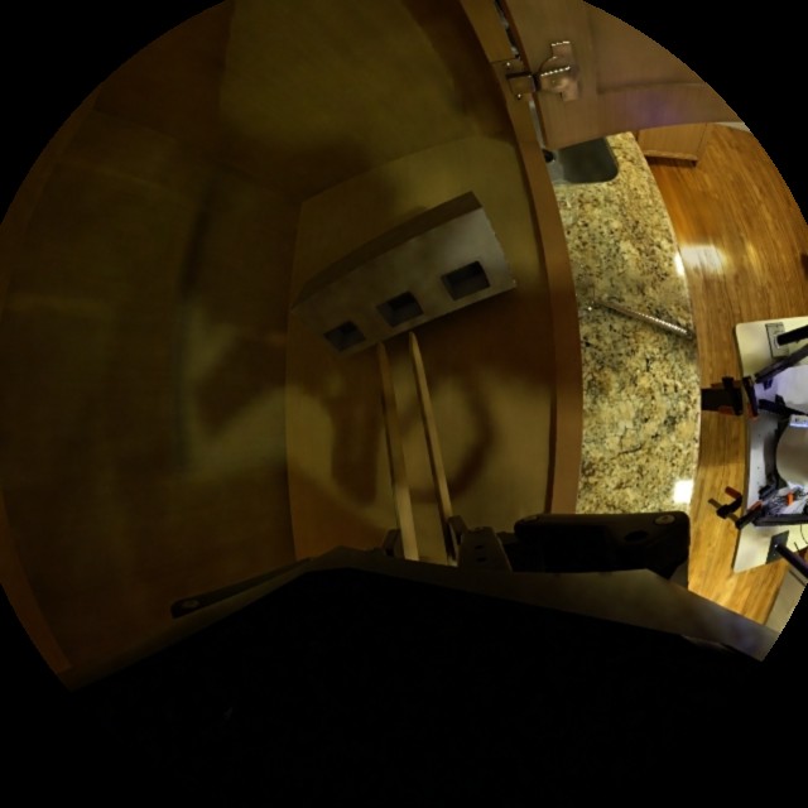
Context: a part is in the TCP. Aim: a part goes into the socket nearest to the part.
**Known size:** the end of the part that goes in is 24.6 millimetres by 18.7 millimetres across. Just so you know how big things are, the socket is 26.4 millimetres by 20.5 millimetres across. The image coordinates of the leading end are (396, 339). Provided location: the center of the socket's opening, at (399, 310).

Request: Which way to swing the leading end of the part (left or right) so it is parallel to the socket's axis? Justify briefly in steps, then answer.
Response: Leading end at (396, 339)
50 mm back along its center line: (407, 407)
If it were straight, that would be at (390, 399)
The difference has a component of 18.5 px right
At about 1.81 px/mm, that's 18.5 / 1.81 = 10.2 mm
Its back end leans asin(10.2 / 50) = 12° that way, so its leading end points left
Final answer: right
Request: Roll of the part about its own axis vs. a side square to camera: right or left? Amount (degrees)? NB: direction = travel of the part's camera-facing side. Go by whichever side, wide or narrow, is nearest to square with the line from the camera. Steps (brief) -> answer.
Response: Across its leading end, its midline runs from (379, 345) to (413, 333)
Square to the camera, that would run from (377, 342) to (414, 336)
So it's rolled about 16° left
Final answer: left, 16 degrees
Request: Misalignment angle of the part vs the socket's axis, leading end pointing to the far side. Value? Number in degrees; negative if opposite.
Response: -9
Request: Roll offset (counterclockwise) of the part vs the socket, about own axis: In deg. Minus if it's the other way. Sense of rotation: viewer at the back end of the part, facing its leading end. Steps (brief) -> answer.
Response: Across its leading end, its midline runs from (379, 345) to (413, 333)
Matched to the socket, that would run from (380, 347) to (412, 331)
So it's rolled about 9° clockwise
Final answer: -9
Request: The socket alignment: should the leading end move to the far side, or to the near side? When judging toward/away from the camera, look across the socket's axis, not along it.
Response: near side
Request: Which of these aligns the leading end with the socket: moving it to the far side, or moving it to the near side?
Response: near side
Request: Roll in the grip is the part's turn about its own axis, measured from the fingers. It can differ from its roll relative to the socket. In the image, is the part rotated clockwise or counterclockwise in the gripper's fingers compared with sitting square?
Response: counterclockwise
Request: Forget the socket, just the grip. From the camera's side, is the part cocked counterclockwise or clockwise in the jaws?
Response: counterclockwise
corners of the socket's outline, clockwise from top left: (374, 307), (409, 290), (425, 313), (391, 328)
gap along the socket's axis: 15.0 mm
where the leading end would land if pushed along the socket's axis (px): (397, 325)
